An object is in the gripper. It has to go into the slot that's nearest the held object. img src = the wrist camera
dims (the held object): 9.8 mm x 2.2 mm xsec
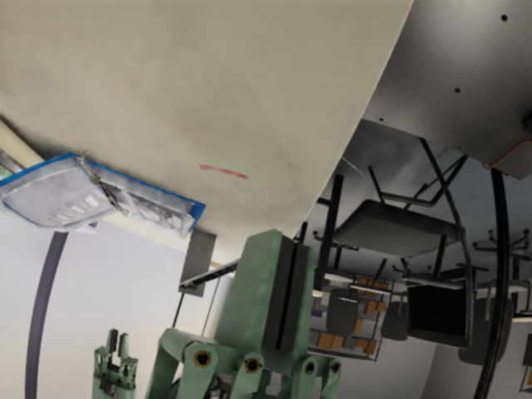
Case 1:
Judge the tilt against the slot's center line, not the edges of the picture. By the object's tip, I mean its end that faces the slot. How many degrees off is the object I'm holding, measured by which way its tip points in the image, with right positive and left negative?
-21°

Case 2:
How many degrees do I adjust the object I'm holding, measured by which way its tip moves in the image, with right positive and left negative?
21°
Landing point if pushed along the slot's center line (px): (182, 284)

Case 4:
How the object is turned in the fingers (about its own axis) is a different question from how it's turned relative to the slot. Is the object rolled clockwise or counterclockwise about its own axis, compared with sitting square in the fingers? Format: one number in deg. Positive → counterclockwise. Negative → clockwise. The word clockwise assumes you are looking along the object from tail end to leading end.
6
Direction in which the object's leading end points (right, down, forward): [-0.65, 0.43, 0.63]

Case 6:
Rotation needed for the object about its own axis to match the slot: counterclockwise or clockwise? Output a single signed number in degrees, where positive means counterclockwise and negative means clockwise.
-1

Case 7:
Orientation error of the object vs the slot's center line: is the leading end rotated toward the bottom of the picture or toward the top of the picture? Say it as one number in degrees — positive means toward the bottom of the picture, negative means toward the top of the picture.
14
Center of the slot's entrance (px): (190, 286)
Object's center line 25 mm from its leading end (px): (194, 282)
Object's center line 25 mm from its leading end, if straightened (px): (182, 289)
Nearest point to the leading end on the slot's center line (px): (191, 288)
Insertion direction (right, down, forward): [-0.34, 0.25, 0.91]

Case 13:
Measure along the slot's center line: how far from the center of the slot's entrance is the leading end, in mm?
Hard to tell when looking along the axis: probably 0 to 25 mm. A look from the side would help.
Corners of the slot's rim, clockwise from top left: (185, 283), (197, 286), (196, 290), (184, 287)

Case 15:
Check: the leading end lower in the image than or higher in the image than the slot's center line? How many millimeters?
1.7 mm higher
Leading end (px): (182, 286)
